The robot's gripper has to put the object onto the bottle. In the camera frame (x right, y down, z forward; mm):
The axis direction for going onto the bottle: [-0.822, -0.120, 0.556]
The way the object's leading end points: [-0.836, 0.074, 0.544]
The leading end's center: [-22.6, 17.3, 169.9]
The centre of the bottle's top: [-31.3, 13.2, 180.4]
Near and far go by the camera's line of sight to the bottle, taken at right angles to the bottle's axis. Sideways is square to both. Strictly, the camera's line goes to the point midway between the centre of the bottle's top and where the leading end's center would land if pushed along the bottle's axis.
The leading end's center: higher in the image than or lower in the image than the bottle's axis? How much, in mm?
Lower, 3 mm
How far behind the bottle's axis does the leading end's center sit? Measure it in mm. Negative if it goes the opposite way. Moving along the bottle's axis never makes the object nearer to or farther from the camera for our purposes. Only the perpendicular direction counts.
-3
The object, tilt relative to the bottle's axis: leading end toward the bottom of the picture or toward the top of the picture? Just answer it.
Down
